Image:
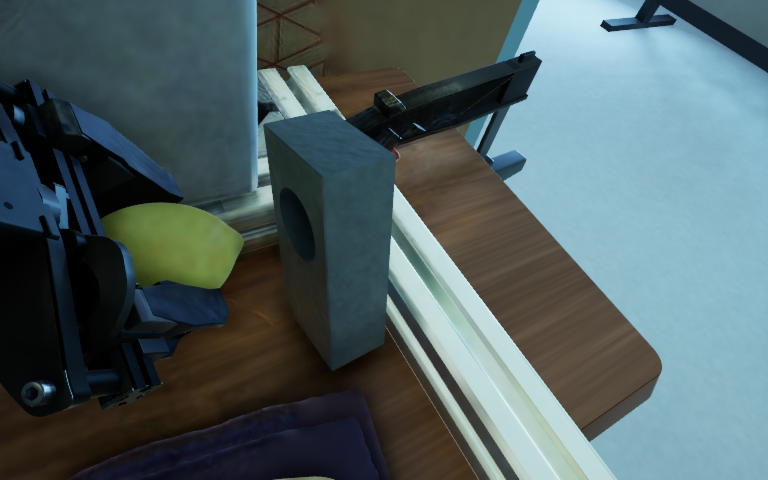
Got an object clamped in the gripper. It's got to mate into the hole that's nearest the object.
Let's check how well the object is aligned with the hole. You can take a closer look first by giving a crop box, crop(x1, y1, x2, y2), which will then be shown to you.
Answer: crop(120, 100, 360, 340)
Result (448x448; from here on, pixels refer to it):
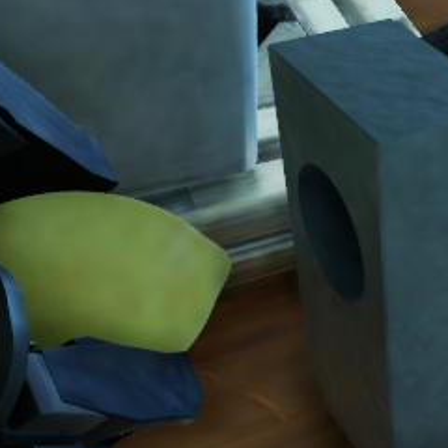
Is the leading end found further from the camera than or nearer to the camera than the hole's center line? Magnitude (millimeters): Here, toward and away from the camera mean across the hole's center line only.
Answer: Further, 0.5 mm
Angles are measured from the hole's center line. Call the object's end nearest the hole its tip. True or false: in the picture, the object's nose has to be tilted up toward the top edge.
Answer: True
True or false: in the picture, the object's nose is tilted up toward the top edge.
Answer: False
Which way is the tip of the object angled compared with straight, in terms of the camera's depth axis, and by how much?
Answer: Away from the camera, 11°
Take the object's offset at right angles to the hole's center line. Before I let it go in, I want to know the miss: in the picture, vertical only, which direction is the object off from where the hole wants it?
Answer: Up
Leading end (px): [229, 261]
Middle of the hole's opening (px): [330, 234]
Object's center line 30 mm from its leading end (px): [82, 296]
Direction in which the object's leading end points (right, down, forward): [0.74, -0.23, 0.64]
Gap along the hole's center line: 23.1 mm
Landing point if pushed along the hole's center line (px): [327, 228]
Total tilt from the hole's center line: 12 degrees
